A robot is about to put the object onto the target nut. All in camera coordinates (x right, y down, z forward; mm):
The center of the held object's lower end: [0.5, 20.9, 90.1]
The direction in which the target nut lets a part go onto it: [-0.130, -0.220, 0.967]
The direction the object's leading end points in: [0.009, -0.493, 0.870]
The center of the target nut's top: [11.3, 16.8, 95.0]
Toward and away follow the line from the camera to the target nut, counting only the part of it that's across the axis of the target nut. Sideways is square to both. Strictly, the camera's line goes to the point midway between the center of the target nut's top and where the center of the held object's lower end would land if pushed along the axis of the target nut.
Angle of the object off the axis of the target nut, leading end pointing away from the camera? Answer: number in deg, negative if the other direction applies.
-12
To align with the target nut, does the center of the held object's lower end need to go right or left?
right
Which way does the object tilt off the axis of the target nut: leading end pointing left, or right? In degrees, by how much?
right, 14°
